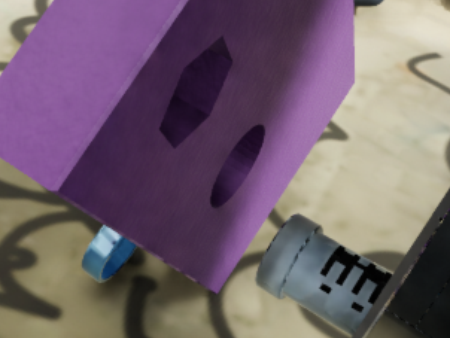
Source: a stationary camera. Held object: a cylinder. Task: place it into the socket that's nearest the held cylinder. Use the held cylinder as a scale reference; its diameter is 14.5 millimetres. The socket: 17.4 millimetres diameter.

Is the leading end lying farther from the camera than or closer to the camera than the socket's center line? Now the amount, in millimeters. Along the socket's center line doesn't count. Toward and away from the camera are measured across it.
Closer, 2.3 mm
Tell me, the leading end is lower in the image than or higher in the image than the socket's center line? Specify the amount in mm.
Lower, 8.9 mm
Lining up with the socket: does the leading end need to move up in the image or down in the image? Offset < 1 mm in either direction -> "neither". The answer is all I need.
Up
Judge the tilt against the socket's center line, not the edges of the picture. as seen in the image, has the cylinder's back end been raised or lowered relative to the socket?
it's been raised.
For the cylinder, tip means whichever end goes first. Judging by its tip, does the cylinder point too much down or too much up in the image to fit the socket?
down
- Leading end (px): (276, 249)
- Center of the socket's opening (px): (238, 166)
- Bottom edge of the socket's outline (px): (213, 207)
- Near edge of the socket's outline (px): (226, 158)
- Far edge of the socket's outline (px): (248, 174)
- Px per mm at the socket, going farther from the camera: 1.5
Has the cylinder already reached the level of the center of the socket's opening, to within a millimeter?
No
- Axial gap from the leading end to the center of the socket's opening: 14.3 mm
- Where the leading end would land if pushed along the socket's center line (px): (209, 206)
